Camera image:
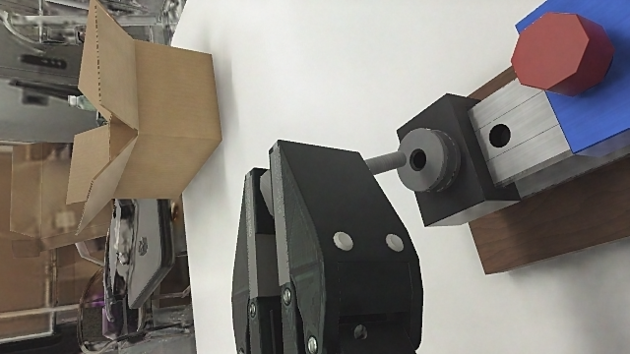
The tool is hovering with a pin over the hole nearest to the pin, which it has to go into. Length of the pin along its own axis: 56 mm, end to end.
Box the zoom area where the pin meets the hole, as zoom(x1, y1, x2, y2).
zoom(340, 100, 450, 210)
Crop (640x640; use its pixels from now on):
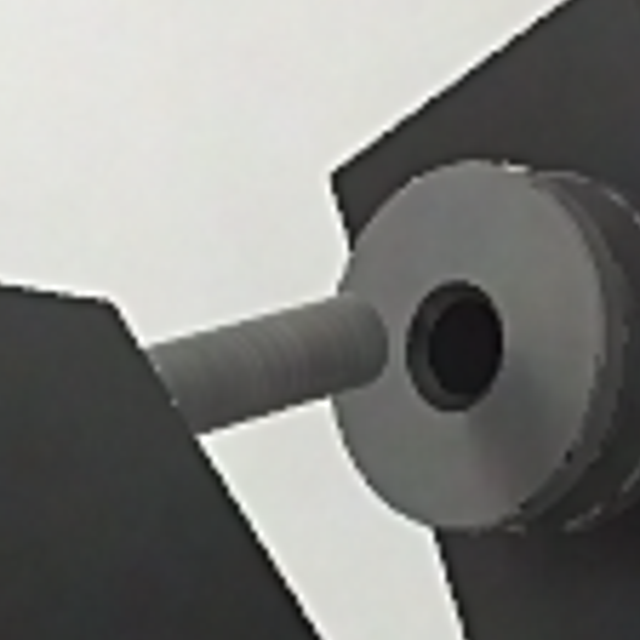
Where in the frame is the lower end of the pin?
(360, 338)
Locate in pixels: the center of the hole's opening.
(454, 346)
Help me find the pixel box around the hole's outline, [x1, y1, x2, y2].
[413, 291, 496, 402]
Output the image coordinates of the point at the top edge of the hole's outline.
(459, 290)
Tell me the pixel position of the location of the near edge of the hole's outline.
(496, 350)
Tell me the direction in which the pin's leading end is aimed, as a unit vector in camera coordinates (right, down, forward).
[0.78, -0.21, 0.59]
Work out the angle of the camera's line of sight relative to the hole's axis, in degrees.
44 degrees
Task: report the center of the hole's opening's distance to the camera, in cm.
16.4 cm
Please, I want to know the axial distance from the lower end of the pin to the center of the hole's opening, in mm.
8.6 mm
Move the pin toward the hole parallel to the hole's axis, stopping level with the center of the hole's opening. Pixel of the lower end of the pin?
(458, 345)
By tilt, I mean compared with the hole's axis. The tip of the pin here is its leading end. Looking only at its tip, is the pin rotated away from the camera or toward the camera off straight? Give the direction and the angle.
Away from the camera, 5°
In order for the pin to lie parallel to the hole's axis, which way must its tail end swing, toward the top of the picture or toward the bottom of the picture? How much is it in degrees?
Up, 14 degrees
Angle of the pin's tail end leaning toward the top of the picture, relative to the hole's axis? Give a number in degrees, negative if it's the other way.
-14
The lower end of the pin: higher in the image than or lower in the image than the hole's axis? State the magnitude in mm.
Higher, 0.1 mm
